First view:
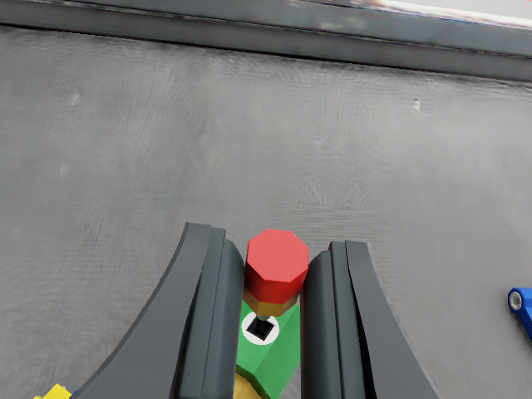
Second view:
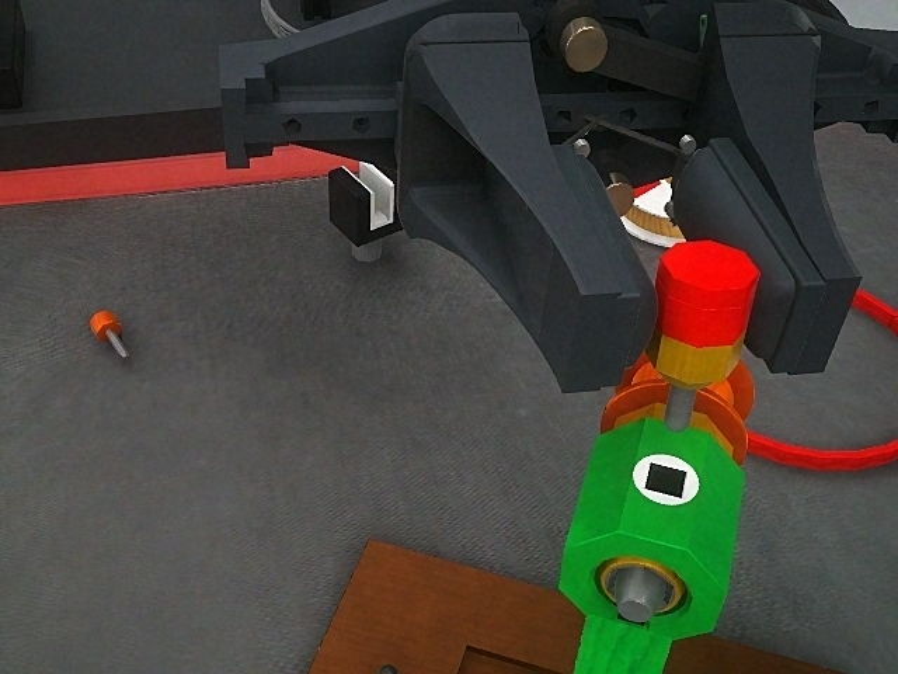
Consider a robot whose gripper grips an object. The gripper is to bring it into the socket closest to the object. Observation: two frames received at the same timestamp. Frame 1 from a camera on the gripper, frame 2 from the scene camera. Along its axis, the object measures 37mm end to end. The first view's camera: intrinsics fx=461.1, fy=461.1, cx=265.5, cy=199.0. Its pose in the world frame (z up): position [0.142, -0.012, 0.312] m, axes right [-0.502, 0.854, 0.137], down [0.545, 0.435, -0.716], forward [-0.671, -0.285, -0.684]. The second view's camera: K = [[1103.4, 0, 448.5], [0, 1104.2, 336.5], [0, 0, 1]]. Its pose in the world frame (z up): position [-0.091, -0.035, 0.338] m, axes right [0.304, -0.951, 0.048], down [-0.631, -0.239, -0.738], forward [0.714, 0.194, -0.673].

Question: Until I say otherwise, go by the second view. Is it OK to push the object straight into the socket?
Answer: Not yet. Swing the object's rear end 2.5 degrees right and 6.7 degrees closer to the camera, pivoting on its bottom. Move the object 1 mm right and 3 mm closer to the camera. Then slide it straight in.
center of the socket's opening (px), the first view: [260, 327]
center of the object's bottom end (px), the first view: [262, 315]
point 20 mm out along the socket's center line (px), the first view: [268, 294]
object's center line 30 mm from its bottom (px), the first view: [274, 268]
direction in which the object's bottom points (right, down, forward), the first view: [-0.11, 0.63, 0.77]
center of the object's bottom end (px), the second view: [675, 427]
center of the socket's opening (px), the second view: [665, 479]
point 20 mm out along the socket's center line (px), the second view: [685, 409]
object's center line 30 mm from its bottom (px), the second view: [702, 297]
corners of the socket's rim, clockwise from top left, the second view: [652, 462], [685, 471], [679, 496], [646, 487]
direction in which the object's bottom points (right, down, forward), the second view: [-0.05, 0.82, 0.58]
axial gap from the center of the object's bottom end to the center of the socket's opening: 12 mm
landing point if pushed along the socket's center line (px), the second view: [664, 468]
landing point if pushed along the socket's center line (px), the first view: [258, 334]

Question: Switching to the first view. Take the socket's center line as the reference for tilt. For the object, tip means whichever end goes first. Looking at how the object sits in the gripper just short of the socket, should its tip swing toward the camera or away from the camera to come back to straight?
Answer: Its tip should swing 7.2° toward the camera.

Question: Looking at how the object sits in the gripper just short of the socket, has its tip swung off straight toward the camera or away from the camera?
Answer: Its tip has swung 7.2° away from the camera.

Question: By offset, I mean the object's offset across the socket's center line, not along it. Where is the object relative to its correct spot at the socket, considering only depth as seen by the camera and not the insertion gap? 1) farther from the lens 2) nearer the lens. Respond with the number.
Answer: 2

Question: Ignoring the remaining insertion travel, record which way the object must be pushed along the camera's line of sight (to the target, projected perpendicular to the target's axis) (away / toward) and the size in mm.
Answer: Away, 3 mm
